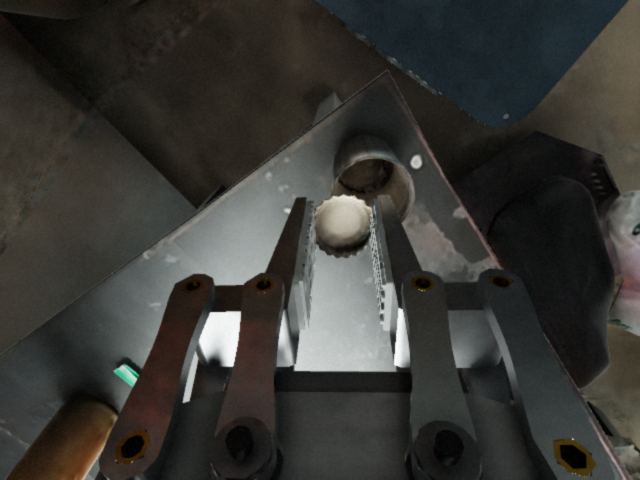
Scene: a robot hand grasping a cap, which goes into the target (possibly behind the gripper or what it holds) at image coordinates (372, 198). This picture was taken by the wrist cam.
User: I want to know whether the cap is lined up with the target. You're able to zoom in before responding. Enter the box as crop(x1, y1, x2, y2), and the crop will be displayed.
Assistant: crop(220, 60, 490, 330)
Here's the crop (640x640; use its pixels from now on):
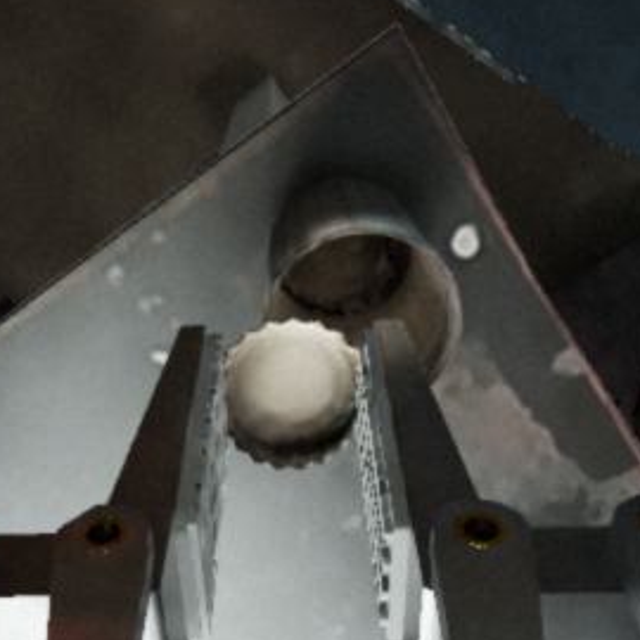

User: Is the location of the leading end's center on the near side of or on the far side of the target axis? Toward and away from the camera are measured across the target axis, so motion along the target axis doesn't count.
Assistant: far side

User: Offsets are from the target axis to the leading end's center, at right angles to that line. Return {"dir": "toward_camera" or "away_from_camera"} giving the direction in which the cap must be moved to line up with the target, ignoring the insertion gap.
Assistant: {"dir": "toward_camera"}

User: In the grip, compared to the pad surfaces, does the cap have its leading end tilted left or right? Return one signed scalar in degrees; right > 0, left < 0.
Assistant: 0

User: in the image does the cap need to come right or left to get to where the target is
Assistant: right

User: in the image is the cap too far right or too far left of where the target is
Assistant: too far left

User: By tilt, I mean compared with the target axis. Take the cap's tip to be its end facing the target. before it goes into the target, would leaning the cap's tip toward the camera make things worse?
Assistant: no

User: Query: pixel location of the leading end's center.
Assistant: (291, 385)

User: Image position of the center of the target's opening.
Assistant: (361, 327)

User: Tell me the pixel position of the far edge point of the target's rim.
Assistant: (372, 413)

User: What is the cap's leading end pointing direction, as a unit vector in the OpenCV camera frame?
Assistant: [0.06, -0.40, 0.92]

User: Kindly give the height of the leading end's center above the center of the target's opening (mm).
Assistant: 7.9

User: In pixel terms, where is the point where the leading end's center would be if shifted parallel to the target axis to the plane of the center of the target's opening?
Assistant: (290, 368)

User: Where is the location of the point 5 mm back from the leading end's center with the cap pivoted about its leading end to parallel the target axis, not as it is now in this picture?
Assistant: (292, 397)

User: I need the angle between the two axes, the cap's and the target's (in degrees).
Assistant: 4
